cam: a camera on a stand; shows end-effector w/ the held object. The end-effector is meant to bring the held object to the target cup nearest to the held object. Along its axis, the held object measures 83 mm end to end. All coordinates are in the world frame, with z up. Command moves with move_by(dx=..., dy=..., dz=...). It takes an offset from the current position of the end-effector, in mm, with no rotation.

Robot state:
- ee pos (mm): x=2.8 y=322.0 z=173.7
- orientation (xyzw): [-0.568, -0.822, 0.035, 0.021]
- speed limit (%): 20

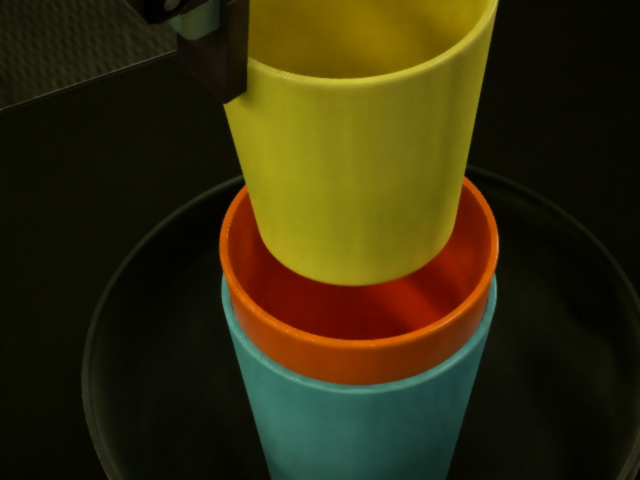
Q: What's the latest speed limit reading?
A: 20%

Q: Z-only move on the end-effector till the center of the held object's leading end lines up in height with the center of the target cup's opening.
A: move_by(dx=0.0, dy=0.0, dz=-3.7)
